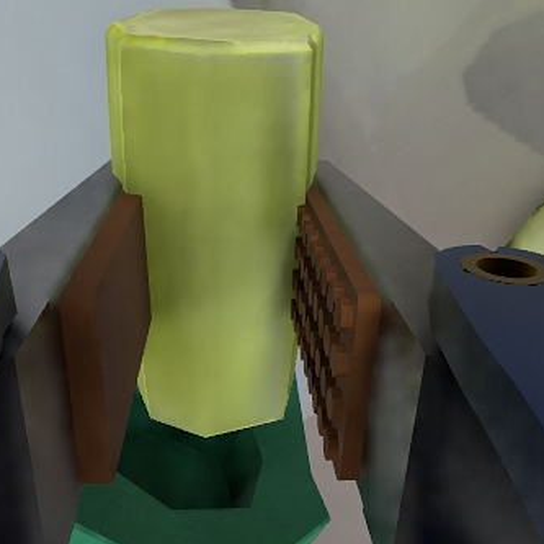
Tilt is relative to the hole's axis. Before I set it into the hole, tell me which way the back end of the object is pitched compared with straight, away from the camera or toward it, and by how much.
Toward the camera by 8.8°
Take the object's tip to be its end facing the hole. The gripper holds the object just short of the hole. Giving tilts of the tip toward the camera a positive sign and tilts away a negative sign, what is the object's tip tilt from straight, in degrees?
-8.8°
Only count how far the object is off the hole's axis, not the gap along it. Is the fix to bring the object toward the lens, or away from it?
Toward the lens, 3.0 mm.
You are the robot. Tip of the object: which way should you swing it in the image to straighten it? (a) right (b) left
b
